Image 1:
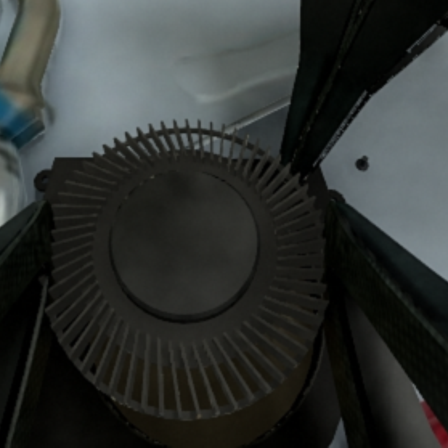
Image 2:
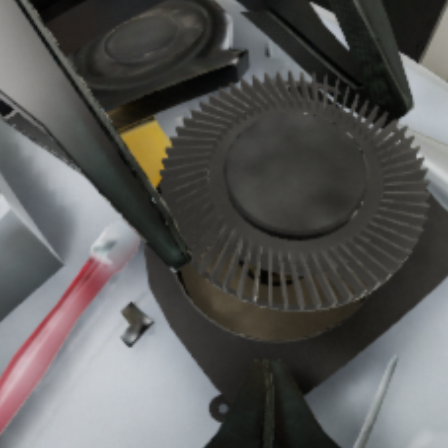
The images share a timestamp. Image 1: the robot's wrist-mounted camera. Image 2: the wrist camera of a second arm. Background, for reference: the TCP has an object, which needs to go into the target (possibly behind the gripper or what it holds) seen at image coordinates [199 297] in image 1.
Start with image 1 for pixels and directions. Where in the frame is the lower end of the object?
x=184, y=245

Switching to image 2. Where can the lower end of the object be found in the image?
x=295, y=179

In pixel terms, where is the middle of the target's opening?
x=277, y=233

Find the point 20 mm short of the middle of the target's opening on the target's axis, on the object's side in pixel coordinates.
x=278, y=197

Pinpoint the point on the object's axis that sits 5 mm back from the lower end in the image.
x=296, y=167

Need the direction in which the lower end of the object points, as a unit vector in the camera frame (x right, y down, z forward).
[0.06, 0.38, 0.92]

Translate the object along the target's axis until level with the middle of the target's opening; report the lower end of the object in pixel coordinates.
x=290, y=234

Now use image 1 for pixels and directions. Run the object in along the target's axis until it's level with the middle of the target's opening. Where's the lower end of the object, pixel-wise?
x=188, y=286

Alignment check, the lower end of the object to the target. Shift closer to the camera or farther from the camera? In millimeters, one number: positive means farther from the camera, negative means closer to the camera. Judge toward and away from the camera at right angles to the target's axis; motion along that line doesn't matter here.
-2.8

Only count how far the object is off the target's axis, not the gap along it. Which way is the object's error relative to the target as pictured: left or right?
Left

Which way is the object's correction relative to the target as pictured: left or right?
Right
